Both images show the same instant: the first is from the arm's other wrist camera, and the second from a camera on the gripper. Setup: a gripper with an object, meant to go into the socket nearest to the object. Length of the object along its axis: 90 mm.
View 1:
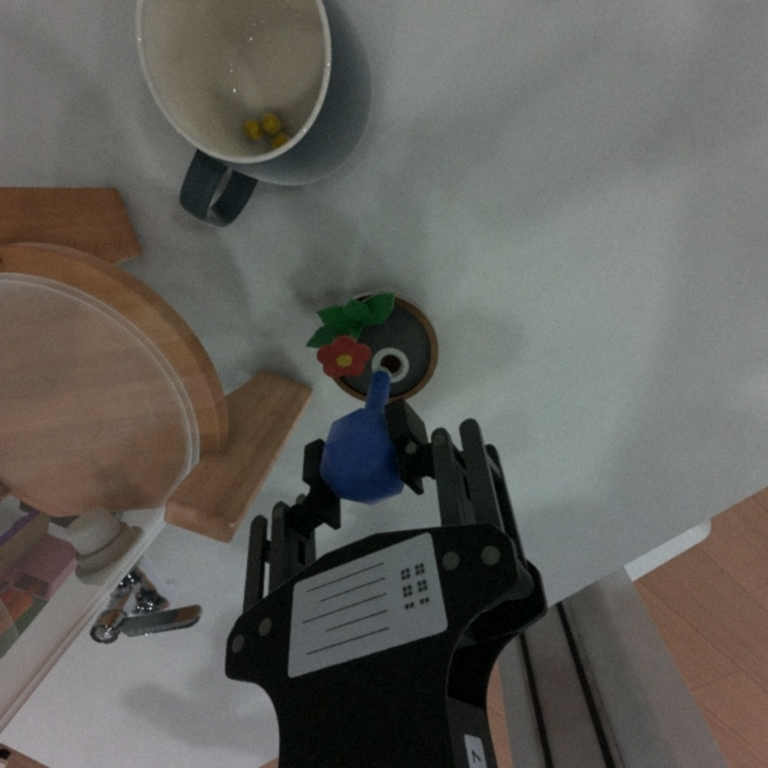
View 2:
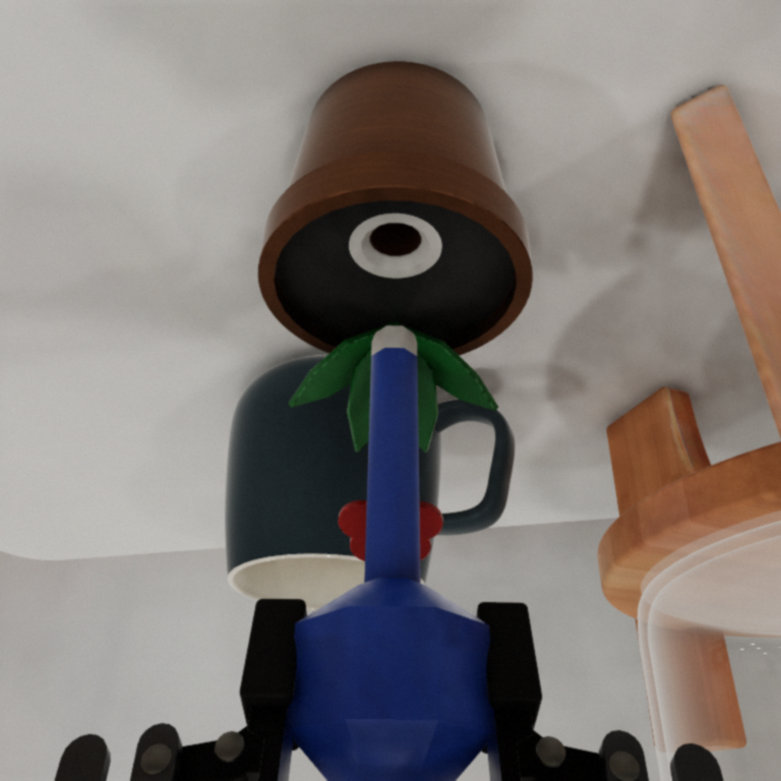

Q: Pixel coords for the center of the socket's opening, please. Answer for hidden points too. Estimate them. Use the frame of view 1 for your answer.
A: (390, 365)
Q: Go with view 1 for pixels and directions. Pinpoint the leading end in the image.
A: (381, 373)
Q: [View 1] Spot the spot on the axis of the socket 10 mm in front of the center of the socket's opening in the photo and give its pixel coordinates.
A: (388, 372)
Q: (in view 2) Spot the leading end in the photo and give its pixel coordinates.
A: (394, 336)
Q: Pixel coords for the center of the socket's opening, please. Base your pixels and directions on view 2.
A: (395, 247)
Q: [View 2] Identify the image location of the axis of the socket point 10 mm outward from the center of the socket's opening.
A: (394, 280)
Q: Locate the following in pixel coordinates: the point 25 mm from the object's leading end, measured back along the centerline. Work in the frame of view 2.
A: (393, 431)
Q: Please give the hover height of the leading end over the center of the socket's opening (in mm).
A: 22
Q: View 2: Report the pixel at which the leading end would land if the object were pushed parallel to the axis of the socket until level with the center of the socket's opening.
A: (395, 261)
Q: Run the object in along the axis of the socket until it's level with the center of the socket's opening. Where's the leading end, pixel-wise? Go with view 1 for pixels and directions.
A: (385, 358)
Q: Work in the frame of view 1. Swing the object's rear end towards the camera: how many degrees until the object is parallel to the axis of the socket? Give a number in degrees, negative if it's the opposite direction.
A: 2.5
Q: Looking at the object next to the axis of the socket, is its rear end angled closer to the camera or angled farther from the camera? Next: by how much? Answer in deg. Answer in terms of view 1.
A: 2.5 deg farther
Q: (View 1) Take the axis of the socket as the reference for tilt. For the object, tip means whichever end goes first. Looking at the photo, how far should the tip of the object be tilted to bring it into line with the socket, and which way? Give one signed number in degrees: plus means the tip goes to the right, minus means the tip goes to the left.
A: 1.6°
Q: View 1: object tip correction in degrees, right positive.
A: 1.6
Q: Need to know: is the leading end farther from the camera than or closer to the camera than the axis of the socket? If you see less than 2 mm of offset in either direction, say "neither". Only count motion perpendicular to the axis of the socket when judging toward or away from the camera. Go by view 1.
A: Closer
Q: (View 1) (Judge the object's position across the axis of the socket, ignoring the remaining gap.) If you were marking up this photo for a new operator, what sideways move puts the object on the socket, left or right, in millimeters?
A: Right, 4 mm
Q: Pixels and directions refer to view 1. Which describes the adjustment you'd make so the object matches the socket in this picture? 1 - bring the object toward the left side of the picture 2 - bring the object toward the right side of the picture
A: 2
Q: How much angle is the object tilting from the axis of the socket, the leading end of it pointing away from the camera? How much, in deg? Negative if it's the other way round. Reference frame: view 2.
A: 2.9
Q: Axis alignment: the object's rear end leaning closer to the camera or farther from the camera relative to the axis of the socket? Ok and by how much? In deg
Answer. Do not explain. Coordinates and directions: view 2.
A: 2.9 deg closer
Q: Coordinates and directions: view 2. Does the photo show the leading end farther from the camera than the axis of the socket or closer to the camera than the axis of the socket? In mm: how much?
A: 5 mm farther
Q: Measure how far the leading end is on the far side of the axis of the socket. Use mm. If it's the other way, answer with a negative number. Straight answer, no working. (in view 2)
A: 5
